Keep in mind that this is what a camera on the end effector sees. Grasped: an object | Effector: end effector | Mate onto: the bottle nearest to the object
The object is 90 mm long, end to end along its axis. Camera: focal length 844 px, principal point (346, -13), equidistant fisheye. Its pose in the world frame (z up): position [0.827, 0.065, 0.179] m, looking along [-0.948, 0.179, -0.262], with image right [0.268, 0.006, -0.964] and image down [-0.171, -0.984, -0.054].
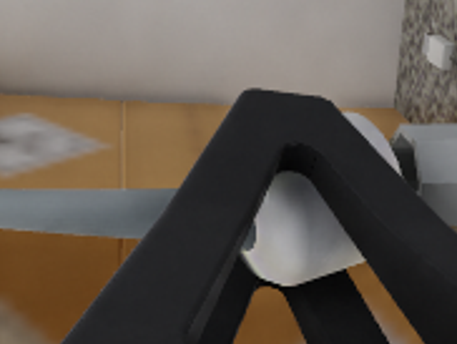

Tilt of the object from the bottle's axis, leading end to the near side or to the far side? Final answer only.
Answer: Far side

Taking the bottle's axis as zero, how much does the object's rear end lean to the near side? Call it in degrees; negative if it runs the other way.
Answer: 17

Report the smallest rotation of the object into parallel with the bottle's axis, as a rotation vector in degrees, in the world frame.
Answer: [-13, -18, 0]

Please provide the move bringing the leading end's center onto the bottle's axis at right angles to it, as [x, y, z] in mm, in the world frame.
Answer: [-0.2, 0.1, 0.0]

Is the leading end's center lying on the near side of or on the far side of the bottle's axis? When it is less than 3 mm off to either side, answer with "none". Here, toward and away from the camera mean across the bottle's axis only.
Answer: none

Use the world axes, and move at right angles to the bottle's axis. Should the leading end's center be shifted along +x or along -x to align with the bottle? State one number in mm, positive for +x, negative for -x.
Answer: -0.2
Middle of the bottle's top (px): (401, 183)
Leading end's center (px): (359, 184)
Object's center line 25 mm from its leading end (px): (227, 221)
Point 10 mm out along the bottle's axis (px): (344, 184)
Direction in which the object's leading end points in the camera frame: [0.82, -0.11, 0.57]
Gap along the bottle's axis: 7.4 mm
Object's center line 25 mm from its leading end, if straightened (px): (211, 184)
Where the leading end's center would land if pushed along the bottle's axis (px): (401, 183)
